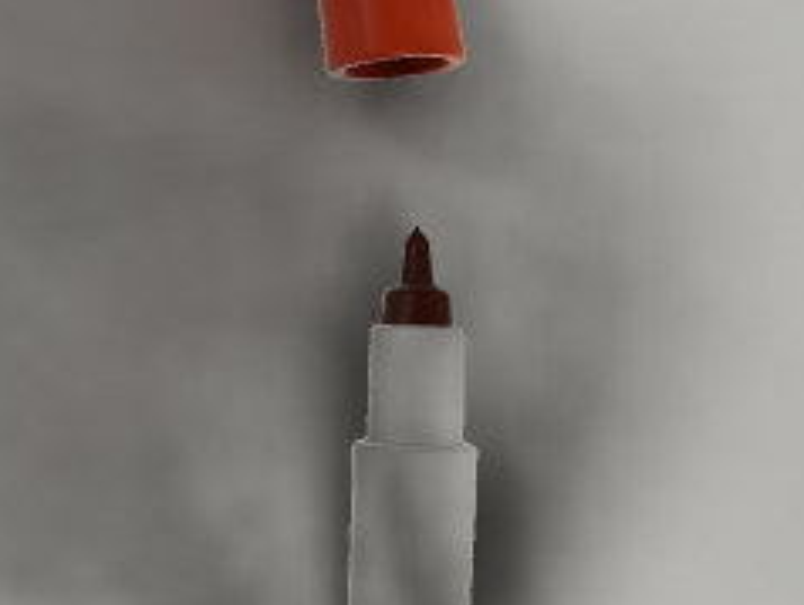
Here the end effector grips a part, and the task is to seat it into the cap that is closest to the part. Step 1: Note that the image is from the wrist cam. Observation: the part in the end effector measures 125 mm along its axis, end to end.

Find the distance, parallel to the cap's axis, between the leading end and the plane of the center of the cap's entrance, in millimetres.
19 mm
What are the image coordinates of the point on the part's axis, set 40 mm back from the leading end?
[411, 557]
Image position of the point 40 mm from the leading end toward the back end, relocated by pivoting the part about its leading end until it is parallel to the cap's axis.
[449, 555]
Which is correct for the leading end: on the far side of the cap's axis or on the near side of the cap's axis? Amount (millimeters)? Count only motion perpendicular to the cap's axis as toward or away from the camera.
Hard to tell from this view: probably between 5 mm to the near side and 6 mm to the far side. A closer look or another angle would help.
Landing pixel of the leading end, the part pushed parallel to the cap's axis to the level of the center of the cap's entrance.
[395, 70]
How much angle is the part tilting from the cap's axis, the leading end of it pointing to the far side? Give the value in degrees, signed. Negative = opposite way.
2
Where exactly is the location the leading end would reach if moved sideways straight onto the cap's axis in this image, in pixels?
[419, 224]
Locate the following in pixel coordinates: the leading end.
[417, 225]
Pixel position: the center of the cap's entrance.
[397, 67]
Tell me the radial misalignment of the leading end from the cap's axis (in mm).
2 mm
